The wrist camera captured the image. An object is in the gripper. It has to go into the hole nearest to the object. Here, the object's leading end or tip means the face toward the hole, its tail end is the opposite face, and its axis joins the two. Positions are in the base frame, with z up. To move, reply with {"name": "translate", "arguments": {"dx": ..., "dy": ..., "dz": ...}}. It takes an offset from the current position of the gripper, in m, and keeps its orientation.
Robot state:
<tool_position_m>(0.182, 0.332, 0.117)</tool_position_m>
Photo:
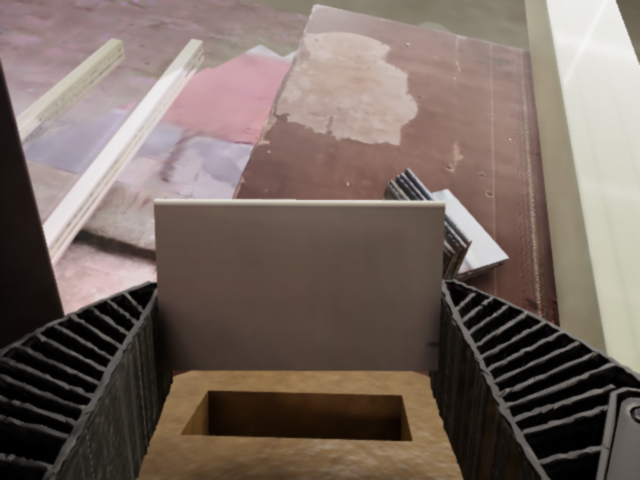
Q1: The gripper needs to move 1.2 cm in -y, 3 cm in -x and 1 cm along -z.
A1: {"name": "translate", "arguments": {"dx": -0.030, "dy": -0.012, "dz": -0.010}}
